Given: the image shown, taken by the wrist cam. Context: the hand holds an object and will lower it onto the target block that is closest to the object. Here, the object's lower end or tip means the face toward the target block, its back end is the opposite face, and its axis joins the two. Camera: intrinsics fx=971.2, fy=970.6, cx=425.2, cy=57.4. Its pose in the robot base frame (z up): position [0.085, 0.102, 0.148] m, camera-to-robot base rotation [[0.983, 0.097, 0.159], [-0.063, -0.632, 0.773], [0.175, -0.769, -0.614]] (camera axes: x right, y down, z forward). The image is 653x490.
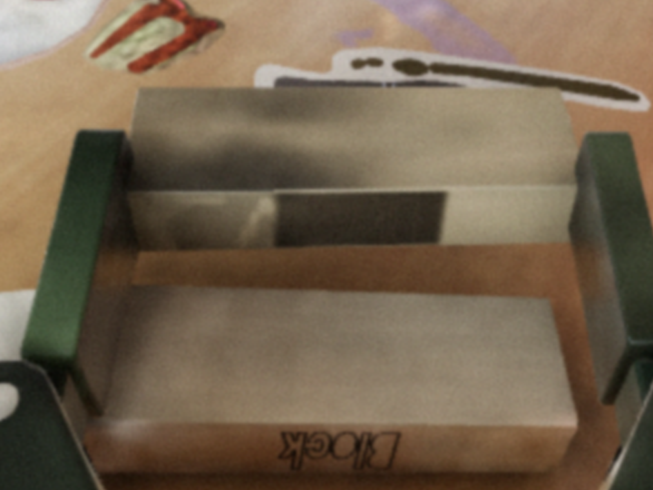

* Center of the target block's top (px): (338, 352)
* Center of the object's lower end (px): (354, 194)
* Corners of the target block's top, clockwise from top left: (103, 279), (551, 295), (582, 428), (74, 423)
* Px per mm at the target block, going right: 6.3
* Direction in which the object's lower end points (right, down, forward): [-0.09, 0.76, 0.64]
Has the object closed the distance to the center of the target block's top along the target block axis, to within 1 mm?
No
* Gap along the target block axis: 6.2 mm
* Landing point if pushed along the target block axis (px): (350, 217)
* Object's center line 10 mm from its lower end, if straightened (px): (362, 153)
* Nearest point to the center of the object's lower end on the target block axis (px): (343, 329)
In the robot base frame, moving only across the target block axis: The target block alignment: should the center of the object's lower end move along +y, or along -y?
-y
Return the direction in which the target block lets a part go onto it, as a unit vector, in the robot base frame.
[0.00, 0.00, -1.00]
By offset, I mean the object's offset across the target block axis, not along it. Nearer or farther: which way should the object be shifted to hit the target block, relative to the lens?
Nearer
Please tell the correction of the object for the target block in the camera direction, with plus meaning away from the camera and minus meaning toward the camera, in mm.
-28.3 mm
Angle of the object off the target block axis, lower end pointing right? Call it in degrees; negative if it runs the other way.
+5
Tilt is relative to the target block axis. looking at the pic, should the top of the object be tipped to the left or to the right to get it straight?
right
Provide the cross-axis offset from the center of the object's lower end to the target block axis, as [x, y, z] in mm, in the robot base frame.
[-1.9, -28.4, 0.0]
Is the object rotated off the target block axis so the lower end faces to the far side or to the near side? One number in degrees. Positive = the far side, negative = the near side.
+2
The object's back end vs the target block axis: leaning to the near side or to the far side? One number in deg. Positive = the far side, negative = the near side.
-2
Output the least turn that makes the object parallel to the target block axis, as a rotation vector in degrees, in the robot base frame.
[-1, 5, 0]
